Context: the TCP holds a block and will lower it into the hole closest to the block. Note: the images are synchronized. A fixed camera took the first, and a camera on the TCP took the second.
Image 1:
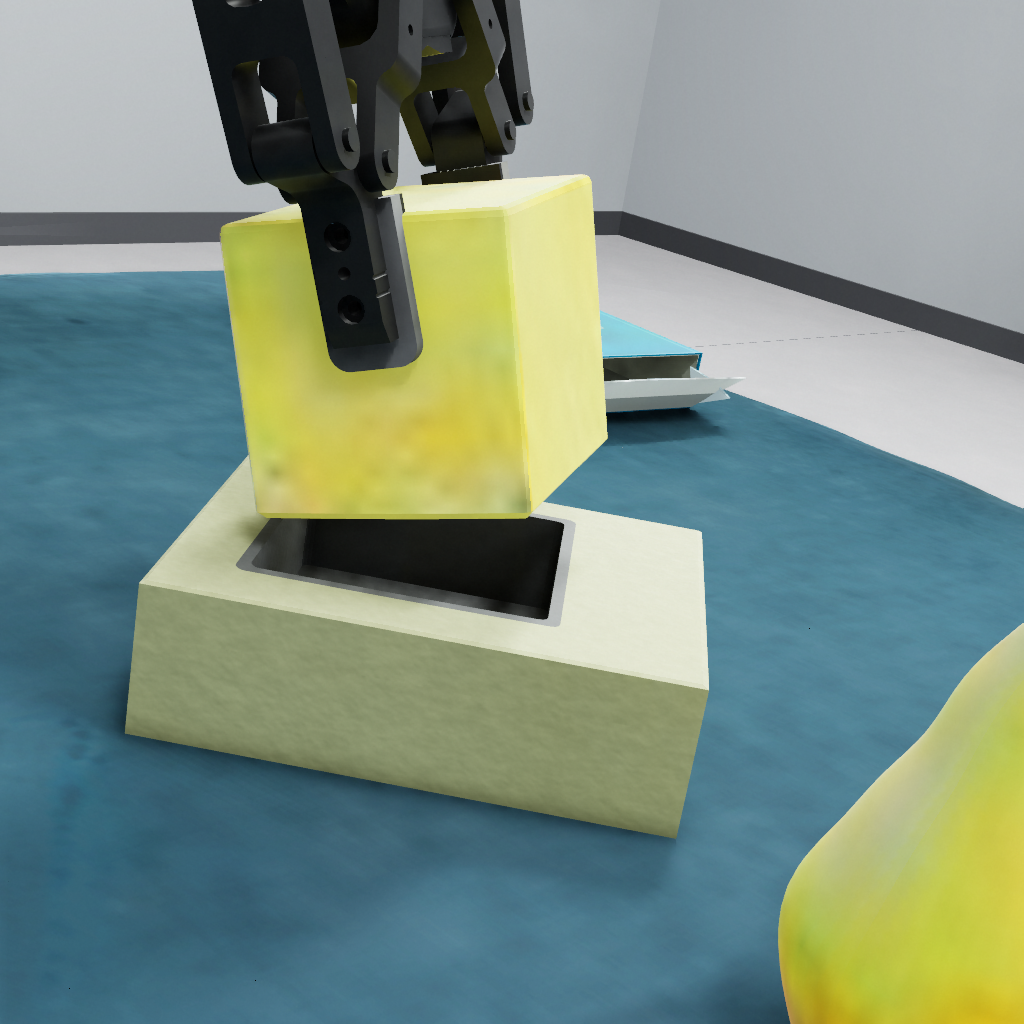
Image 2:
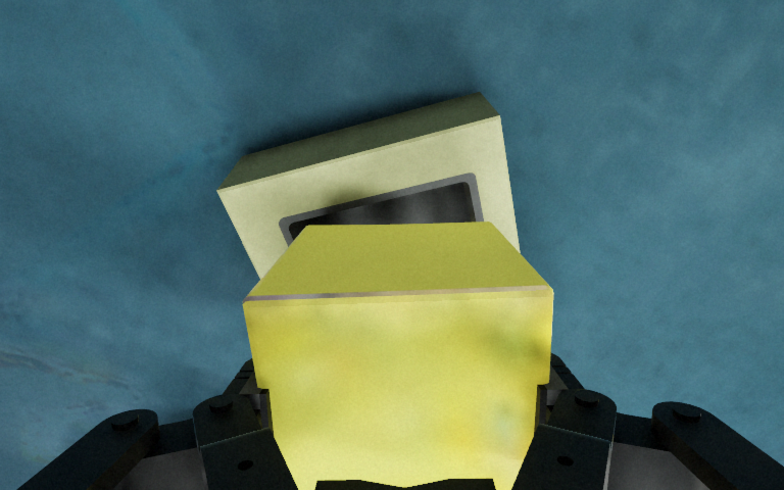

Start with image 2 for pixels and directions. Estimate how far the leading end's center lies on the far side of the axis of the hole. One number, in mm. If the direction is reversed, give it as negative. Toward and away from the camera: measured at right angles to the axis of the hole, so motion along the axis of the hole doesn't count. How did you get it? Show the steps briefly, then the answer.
Image 2: leading end at (400, 308), hole at (398, 276)
Image 1: leading end at (440, 480), hole at (419, 542)
Let g be the gap along the axis, d the offset away from image 2's camera, and s the offset to the right in image 2
s ≈ -0.1 mm
In image 2 it looks 12.6 mm out along the axis: 0.56 g + 0.83 d = 12.6
In image 1 it looks 16.4 mm out along the axis: 0.94 g - 0.1 d + 0.34 s = 16.4
Solving: g = 17.8 mm, d = 3.2 mm
Answer: 3.2
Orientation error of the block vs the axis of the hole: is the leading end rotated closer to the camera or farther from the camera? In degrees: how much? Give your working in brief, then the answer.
If it were straight, the block would be seen about 38° from end-on
It's seen about 23° from end-on
Its rear end leans 38 - 23 = 15° closer to the camera, so its leading end points farther from the camera
Answer: 15° farther
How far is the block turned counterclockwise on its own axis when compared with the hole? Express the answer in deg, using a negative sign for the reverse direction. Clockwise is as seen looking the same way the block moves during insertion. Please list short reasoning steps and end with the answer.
Across its leading end, its midline runs from (311, 311) to (489, 305)
Matched to the hole, that would run from (315, 329) to (487, 287)
So it's rolled about 13° clockwise
Answer: -13
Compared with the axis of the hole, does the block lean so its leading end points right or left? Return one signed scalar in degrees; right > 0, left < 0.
1
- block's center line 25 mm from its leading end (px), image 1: (430, 383)
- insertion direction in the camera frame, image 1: [-0.16, 0.93, 0.33]
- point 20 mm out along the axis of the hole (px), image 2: (400, 305)
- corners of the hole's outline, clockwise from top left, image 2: (286, 224), (467, 178), (495, 321), (342, 355)
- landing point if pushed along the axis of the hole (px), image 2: (398, 282)
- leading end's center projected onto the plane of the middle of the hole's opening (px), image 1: (430, 545)
